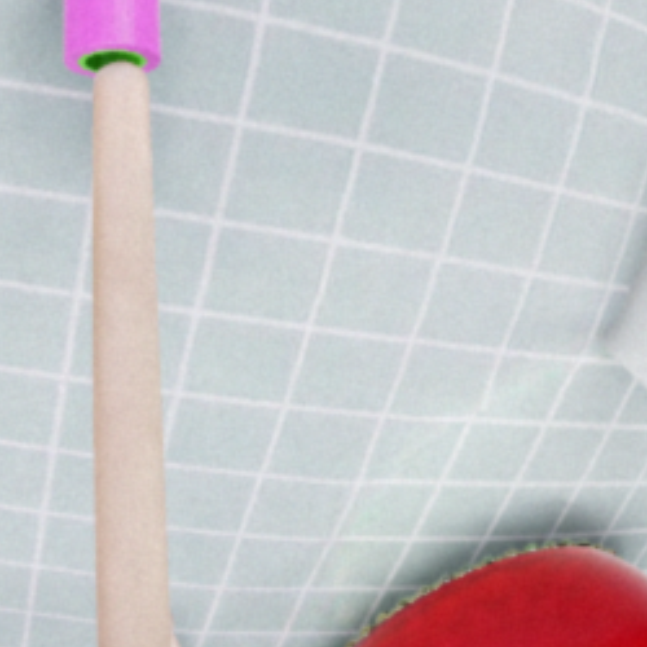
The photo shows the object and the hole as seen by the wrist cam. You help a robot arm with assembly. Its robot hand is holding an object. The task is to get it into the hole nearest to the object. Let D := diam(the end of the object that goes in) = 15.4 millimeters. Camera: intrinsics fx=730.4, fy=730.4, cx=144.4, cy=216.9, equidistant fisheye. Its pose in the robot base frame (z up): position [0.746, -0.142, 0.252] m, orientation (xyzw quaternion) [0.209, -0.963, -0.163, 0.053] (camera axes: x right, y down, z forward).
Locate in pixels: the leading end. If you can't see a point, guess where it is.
(120, 73)
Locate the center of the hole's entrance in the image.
(112, 62)
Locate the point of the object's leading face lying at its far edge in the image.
(120, 88)
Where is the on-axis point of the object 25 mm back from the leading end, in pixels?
(122, 146)
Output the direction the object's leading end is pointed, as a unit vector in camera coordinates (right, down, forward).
[-0.03, -0.88, 0.48]
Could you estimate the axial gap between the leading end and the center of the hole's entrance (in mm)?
4.1
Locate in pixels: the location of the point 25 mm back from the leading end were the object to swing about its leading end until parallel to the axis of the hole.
(122, 159)
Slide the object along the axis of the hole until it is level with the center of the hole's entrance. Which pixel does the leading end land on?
(120, 59)
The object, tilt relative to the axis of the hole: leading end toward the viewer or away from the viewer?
away
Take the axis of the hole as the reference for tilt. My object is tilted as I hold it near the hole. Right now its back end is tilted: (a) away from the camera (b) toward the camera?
b
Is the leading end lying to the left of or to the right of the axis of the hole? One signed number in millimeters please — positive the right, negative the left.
2.2
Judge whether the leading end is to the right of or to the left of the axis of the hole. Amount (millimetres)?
2.2 mm right
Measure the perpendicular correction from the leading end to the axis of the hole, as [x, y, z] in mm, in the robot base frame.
[1.6, 1.7, -1.5]
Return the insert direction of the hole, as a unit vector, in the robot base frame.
[0.38, -0.80, -0.47]
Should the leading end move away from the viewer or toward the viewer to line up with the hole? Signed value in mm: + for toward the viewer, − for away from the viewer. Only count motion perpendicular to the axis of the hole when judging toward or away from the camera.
-1.7
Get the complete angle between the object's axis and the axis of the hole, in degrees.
20
